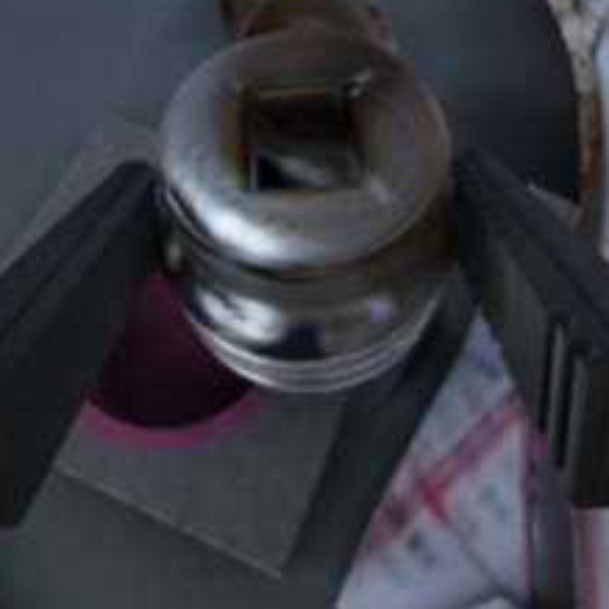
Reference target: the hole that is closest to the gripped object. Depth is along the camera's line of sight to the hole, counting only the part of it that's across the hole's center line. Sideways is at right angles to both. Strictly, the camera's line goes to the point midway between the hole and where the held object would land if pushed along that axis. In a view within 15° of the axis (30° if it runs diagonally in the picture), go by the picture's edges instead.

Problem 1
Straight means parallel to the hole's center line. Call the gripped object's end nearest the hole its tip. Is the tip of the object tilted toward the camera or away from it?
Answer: toward
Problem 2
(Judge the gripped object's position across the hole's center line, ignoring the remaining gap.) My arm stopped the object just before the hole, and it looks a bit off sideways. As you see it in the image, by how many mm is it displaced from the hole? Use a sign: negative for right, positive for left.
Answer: -25.9 mm
